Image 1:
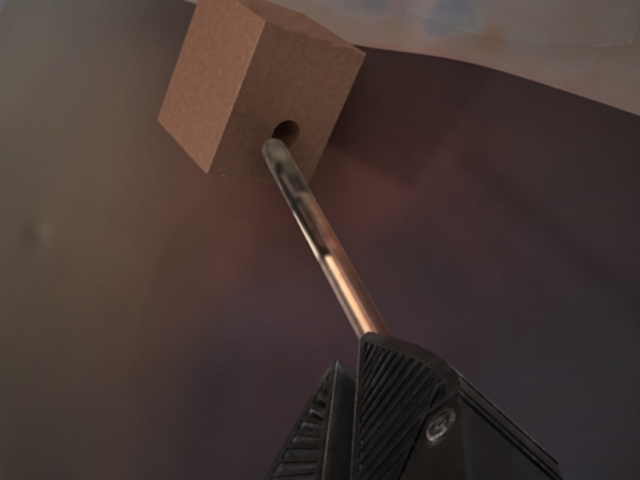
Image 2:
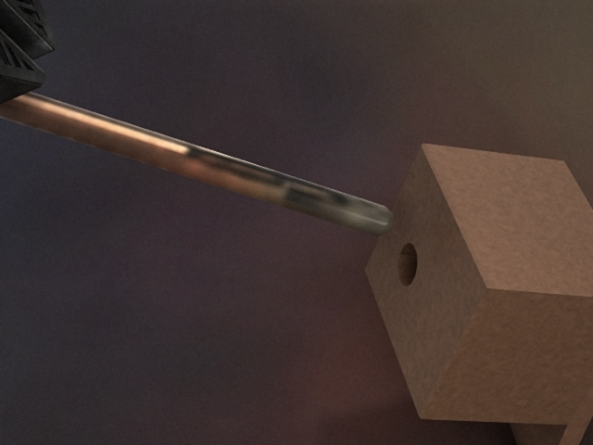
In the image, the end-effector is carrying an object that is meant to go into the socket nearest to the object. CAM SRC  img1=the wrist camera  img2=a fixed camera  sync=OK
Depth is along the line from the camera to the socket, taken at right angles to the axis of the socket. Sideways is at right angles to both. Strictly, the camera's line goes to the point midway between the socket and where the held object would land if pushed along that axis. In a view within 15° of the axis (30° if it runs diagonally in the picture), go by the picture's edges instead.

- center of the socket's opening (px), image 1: [285, 135]
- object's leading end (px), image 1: [270, 144]
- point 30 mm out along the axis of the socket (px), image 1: [334, 177]
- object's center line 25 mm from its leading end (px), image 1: [298, 195]
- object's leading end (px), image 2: [388, 223]
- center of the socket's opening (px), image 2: [407, 264]
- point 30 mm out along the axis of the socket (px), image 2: [295, 254]
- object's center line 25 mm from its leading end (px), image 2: [292, 193]
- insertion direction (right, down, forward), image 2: [0.93, 0.09, 0.35]
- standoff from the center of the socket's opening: 9.3 mm
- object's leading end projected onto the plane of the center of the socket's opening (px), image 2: [422, 227]
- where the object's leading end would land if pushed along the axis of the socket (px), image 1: [257, 132]
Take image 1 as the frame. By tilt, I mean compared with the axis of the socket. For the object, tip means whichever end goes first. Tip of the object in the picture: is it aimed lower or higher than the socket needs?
higher
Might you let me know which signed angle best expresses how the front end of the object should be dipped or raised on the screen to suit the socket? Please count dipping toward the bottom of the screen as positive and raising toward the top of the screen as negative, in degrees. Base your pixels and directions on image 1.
+13°
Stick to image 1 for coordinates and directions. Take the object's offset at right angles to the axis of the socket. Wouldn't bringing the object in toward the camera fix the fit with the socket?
No
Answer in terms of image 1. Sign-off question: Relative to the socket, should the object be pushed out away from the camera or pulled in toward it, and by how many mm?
Out away from the camera, 10.1 mm
